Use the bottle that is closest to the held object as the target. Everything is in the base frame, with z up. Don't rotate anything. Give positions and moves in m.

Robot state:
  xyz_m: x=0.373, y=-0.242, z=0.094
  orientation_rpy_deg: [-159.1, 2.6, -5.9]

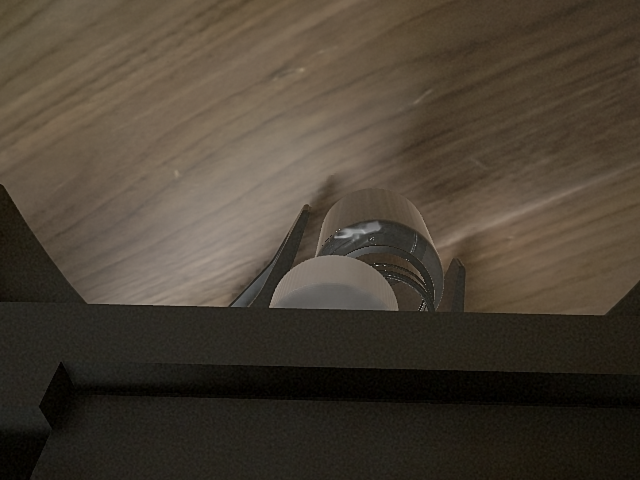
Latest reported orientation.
[-159.1, 2.6, -5.9]
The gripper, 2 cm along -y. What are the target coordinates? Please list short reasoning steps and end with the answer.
Now at x=0.373, y=-0.242, z=0.094
Move by x=0.000, y=-0.020, z=0.000
x: 0.373 + 0.000 = 0.373
y: -0.242 - 0.020 = -0.262
z: 0.094 + 0.000 = 0.094
Answer: x=0.373, y=-0.262, z=0.094
